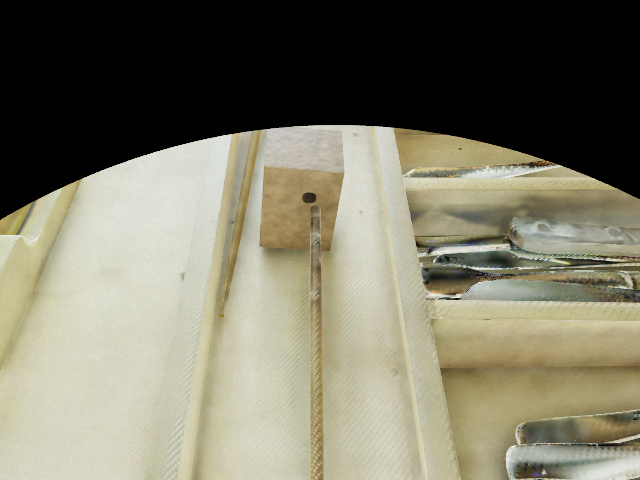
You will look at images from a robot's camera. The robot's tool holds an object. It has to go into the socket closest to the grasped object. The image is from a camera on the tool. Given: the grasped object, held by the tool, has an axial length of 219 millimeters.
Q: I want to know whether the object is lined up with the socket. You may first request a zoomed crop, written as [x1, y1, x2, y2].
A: [260, 160, 360, 260]
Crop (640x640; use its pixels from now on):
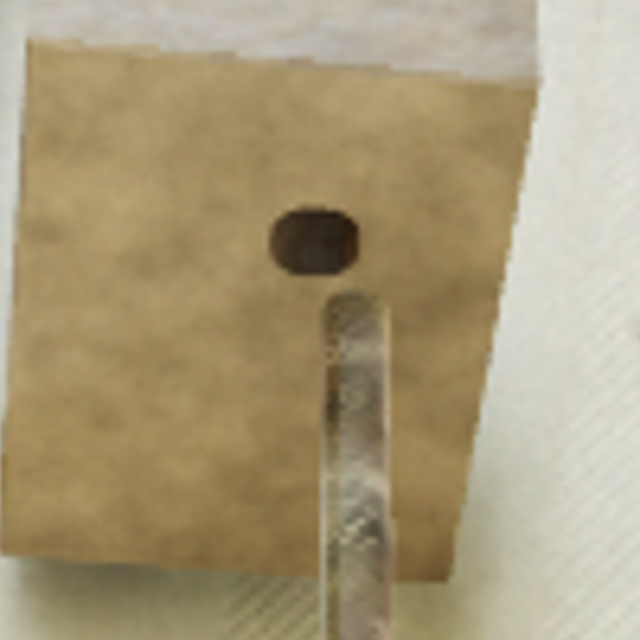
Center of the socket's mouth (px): [314, 242]
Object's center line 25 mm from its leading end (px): [355, 533]
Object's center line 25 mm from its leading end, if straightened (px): [356, 536]
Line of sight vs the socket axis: 41°
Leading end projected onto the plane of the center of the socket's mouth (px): [353, 250]
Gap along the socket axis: 7.0 mm

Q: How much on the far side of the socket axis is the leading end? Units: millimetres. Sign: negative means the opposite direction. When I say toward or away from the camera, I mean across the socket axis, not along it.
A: 0.8
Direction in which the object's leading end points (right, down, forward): [-0.01, -0.69, 0.72]
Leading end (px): [354, 309]

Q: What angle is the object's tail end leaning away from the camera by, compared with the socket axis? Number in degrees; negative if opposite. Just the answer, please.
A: -1
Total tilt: 1°
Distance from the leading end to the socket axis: 3.2 mm
